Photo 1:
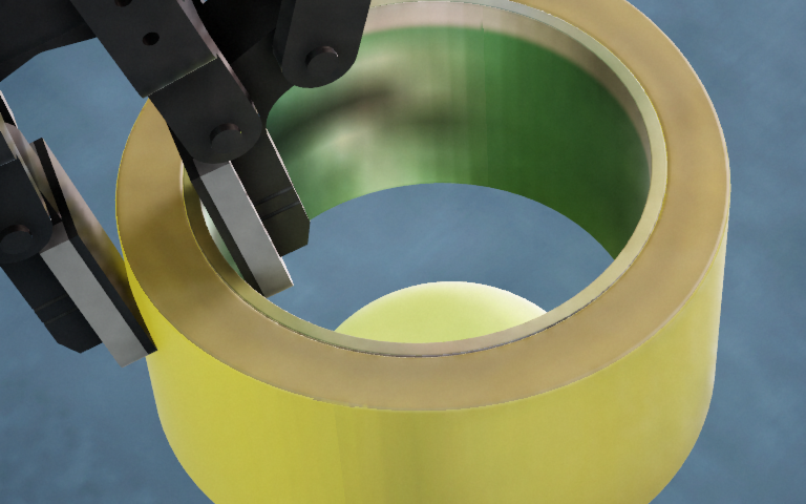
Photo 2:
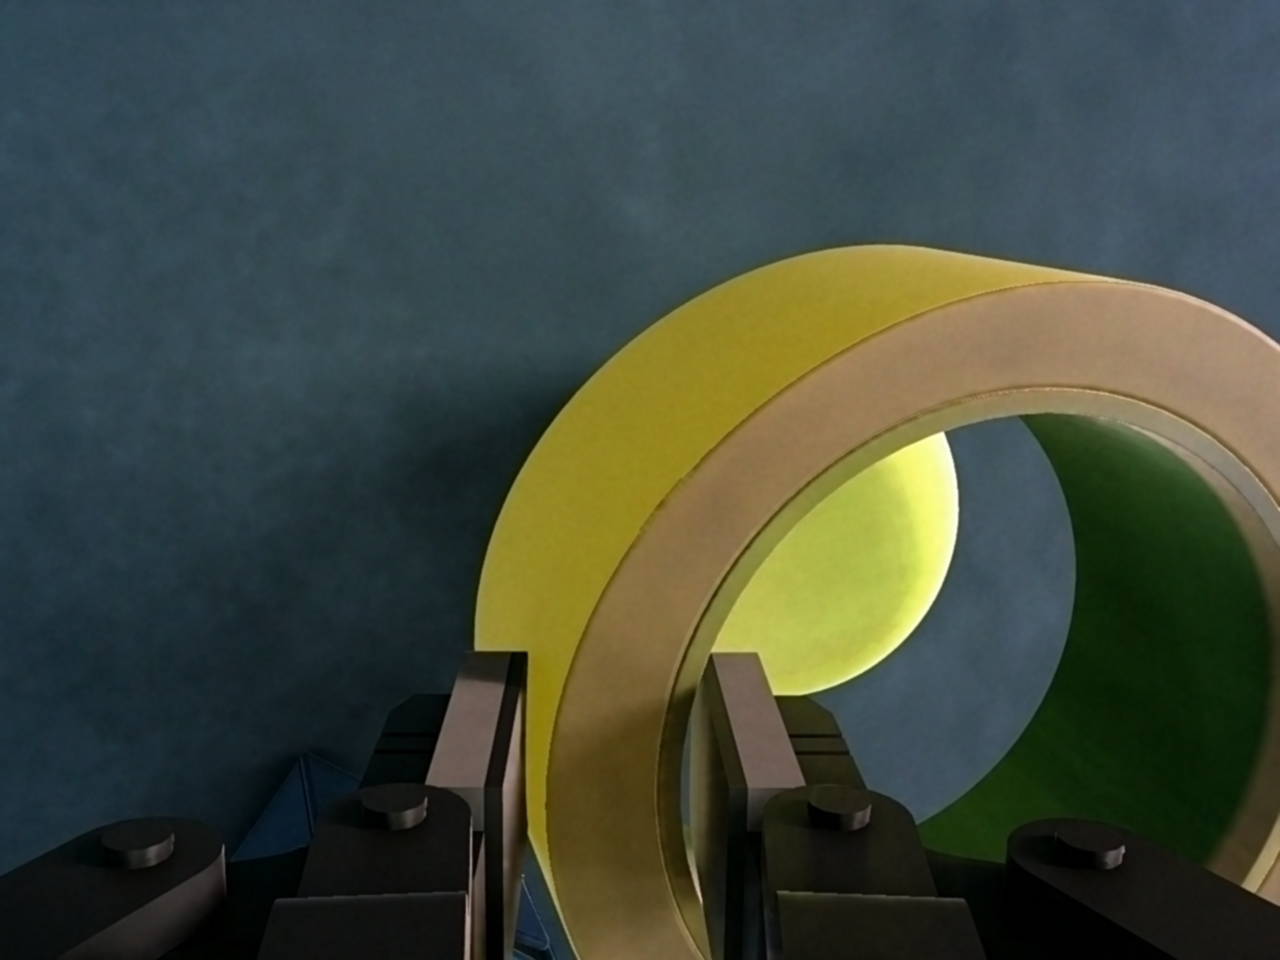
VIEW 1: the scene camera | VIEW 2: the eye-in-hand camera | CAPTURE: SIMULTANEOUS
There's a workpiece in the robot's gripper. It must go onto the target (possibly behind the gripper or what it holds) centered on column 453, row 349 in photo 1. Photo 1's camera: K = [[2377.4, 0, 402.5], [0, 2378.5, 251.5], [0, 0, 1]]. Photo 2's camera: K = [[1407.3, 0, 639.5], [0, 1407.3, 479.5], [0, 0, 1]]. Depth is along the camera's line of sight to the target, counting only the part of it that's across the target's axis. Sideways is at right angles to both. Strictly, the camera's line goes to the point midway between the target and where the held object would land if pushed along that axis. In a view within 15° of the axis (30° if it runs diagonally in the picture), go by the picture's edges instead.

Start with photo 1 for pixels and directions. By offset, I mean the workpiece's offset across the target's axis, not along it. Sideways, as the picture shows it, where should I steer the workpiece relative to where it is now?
Further right

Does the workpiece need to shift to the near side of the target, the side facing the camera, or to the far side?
far

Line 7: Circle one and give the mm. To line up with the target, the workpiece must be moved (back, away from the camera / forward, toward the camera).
Back, away from the camera, 4.8 mm

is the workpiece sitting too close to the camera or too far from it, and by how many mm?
too close to the camera, 4.8 mm

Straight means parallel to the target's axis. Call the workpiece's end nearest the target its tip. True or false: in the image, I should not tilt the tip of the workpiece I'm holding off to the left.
False
